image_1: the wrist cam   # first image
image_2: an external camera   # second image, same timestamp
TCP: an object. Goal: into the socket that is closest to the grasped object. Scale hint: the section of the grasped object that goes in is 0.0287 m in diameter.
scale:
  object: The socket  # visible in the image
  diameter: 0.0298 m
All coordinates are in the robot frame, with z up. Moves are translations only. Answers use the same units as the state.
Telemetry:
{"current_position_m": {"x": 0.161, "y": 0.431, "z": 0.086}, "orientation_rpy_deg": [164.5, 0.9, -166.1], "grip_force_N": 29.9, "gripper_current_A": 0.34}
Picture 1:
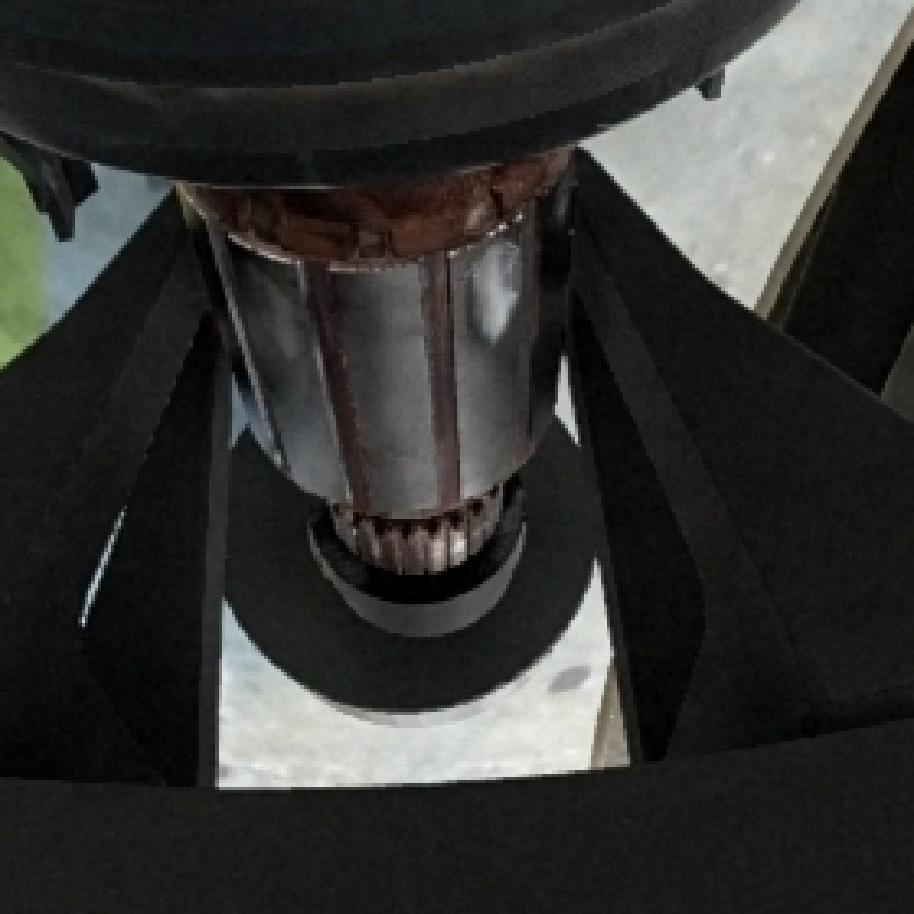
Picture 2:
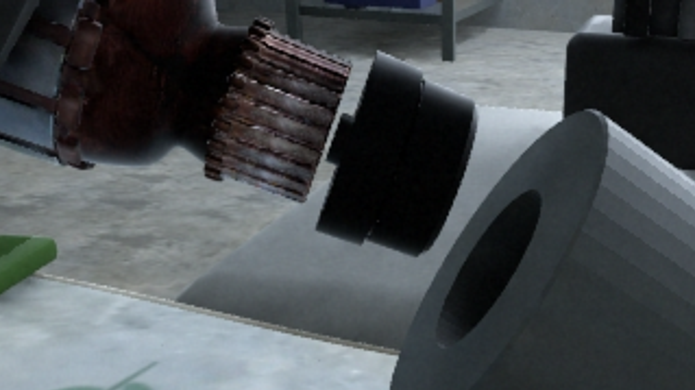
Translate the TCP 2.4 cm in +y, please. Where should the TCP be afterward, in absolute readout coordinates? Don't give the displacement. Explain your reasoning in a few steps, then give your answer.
Now at {"x": 0.161, "y": 0.431, "z": 0.086}
Move by {"x": 0.000, "y": 0.024, "z": 0.000}
x: 0.161 + 0.000 = 0.161
y: 0.431 + 0.024 = 0.455
z: 0.086 + 0.000 = 0.086
Answer: {"x": 0.161, "y": 0.455, "z": 0.086}
